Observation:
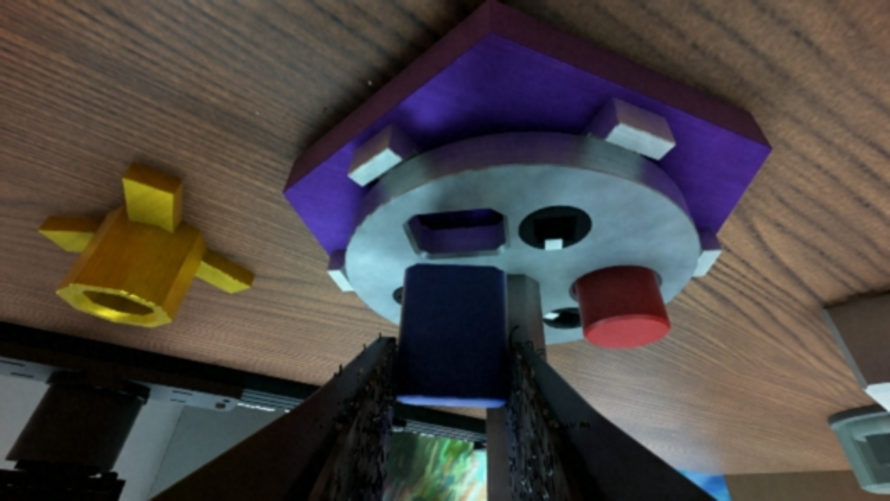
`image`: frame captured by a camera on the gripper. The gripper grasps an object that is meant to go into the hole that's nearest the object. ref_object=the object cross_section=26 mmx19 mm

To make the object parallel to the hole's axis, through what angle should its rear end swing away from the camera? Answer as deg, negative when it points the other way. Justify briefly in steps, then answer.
Leading end at (455, 277)
30 mm back along its center line: (451, 394)
If it were straight, that would be at (450, 390)
The difference has a component of 5.0 px further from the camera
At about 1.13 px/mm, that's 5.0 / 1.13 = 4.4 mm
Its rear end leans asin(4.4 / 30) = 8° that way, so its leading end points nearer to the camera
=> -8
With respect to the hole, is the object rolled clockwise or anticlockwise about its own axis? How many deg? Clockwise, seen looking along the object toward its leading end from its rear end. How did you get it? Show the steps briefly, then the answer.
Across its leading end, its midline runs from (407, 275) to (502, 278)
Matched to the hole, that would run from (409, 278) to (503, 275)
So it's rolled about 11° clockwise
=> 11 deg clockwise
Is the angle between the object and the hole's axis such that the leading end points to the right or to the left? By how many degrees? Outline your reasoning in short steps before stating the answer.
Leading end at (455, 277)
30 mm back along its center line: (451, 394)
If it were straight, that would be at (450, 390)
The difference has a component of 1.0 px to the right
At about 4.29 px/mm, that's 1.0 / 4.29 = 0.2 mm
Its rear end leans asin(0.2 / 30) = 0° that way
=> 0 deg
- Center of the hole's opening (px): (457, 236)
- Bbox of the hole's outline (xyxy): [404, 209, 508, 258]
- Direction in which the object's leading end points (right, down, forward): [0.04, -0.90, 0.43]
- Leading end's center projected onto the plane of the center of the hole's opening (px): (456, 235)
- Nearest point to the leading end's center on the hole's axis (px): (456, 277)
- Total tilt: 9 deg
